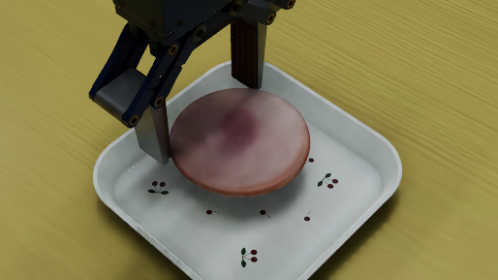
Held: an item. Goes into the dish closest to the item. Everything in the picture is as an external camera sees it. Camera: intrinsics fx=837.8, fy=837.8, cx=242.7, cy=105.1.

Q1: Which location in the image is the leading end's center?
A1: [239, 141]
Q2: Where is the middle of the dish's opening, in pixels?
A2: [247, 168]
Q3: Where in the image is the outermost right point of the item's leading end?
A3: [310, 140]
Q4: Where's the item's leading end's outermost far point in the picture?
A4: [238, 90]
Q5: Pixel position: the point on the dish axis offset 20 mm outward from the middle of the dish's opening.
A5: [247, 147]
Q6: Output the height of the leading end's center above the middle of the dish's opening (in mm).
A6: 5 mm
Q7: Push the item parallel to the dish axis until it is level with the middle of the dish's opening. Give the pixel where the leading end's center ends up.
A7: [239, 147]
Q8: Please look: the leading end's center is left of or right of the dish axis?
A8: left
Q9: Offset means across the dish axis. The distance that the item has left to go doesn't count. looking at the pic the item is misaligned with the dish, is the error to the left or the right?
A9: to the left
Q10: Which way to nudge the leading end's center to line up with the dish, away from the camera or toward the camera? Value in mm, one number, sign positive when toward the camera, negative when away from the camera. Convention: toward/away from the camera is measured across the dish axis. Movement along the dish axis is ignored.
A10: 16
